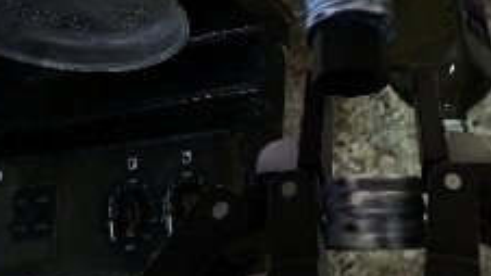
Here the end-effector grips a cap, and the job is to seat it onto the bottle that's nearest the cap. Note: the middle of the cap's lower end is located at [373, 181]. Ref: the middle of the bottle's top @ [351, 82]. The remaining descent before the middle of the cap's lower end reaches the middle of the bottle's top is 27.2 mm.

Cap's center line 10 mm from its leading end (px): [374, 217]
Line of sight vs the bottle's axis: 66 degrees
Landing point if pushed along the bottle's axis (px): [368, 95]
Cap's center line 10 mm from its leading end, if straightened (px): [375, 217]
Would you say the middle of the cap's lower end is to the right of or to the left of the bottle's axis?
Right
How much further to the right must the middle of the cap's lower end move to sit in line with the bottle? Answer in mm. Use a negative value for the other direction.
-5.4
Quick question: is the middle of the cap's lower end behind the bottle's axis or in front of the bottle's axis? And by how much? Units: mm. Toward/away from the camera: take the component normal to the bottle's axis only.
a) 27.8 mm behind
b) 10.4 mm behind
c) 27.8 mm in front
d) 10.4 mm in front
b
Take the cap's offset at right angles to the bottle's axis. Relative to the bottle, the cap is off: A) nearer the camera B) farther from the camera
B
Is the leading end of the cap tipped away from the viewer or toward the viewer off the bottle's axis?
Toward
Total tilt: 4 degrees
